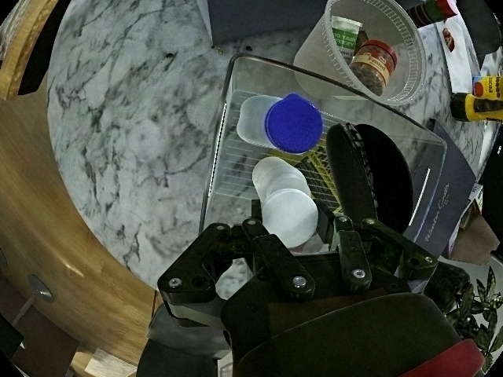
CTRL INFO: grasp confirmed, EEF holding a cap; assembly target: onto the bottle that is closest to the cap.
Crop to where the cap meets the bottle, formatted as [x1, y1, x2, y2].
[210, 120, 340, 250]
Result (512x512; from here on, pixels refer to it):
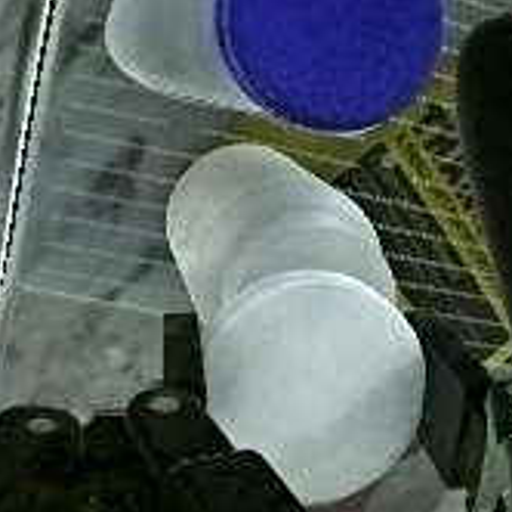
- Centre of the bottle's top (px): (317, 309)
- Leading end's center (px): (303, 380)
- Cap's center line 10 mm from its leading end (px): (313, 397)
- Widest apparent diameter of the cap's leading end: 226 px
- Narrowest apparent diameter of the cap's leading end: 208 px
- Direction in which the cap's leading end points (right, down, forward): [-0.02, -0.20, 0.98]
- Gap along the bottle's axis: 28.5 mm
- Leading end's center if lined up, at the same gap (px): (356, 357)
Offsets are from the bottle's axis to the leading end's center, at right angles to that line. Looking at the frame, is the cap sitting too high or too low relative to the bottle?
Too low
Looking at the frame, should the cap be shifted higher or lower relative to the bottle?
Higher
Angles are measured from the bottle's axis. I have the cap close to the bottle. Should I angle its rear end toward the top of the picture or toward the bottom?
Bottom
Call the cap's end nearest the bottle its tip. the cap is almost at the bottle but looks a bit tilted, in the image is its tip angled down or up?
its tip is angled down.
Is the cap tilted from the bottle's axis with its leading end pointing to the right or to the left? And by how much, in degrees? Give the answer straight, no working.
5° right
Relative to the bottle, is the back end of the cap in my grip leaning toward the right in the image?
No
